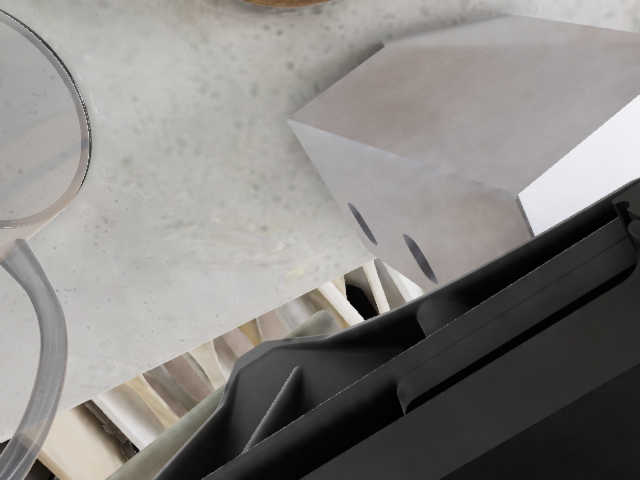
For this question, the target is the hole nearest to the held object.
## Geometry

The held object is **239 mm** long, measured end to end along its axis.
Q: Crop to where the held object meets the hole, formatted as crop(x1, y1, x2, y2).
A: crop(320, 230, 510, 420)
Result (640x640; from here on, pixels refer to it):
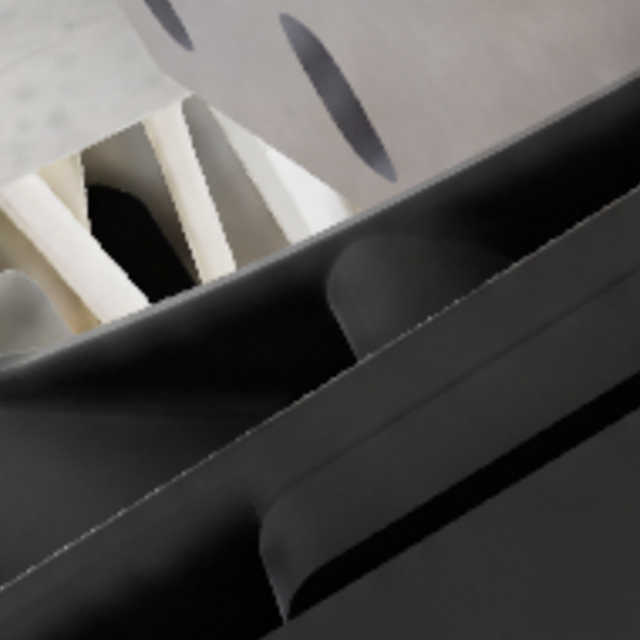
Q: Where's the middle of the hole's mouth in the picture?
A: [338, 99]
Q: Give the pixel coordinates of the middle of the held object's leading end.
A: [66, 327]
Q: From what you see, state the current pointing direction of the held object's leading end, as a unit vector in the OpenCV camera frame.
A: [0.80, -0.59, 0.15]
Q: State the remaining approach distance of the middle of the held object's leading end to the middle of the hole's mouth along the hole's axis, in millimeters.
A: 35.4 mm
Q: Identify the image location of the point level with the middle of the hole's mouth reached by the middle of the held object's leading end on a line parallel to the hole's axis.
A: [355, 90]
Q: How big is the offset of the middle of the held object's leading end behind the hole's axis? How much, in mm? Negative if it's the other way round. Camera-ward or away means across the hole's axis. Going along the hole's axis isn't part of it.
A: -6.9
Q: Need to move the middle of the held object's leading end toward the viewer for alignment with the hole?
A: no
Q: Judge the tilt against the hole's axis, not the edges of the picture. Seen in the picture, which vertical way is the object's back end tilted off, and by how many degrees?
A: Up, 1.7°
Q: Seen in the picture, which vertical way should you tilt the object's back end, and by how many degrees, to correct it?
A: Down, 1.7°
